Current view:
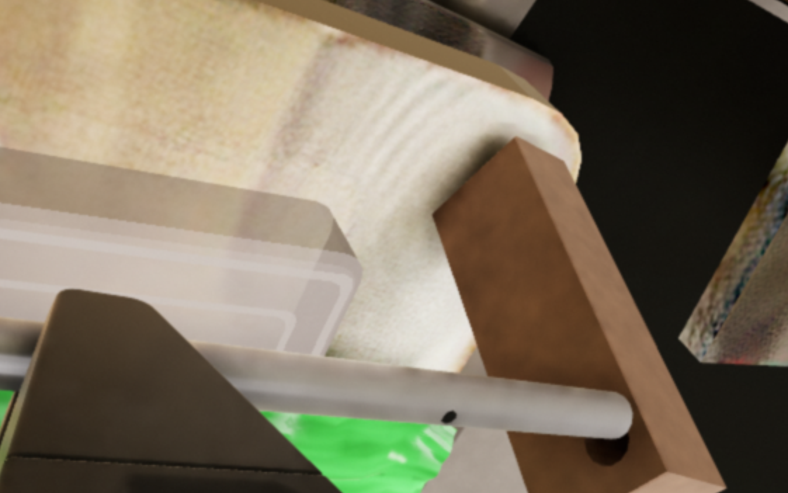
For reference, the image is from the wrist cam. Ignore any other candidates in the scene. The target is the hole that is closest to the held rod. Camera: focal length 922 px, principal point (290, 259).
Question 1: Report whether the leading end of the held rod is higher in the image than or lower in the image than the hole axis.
higher

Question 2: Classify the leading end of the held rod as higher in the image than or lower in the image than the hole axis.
higher

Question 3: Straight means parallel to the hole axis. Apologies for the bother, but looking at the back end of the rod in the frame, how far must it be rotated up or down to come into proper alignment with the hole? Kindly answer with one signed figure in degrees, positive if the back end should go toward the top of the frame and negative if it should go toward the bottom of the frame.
+7°

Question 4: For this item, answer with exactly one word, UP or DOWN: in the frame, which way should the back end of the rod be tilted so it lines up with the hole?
UP

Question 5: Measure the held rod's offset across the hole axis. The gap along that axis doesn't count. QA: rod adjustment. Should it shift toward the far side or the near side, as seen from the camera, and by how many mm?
Far side, 6 mm

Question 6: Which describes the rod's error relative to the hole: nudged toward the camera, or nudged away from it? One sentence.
It's nudged toward the camera.
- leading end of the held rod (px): (616, 415)
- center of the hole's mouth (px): (606, 440)
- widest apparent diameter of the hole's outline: 52 px
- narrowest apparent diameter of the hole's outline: 44 px
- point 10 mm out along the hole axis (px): (570, 429)
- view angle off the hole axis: 37°
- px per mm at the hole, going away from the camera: 4.8
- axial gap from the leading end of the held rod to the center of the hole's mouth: 0.007 m
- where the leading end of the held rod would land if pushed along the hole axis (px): (642, 423)
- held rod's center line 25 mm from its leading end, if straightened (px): (515, 384)
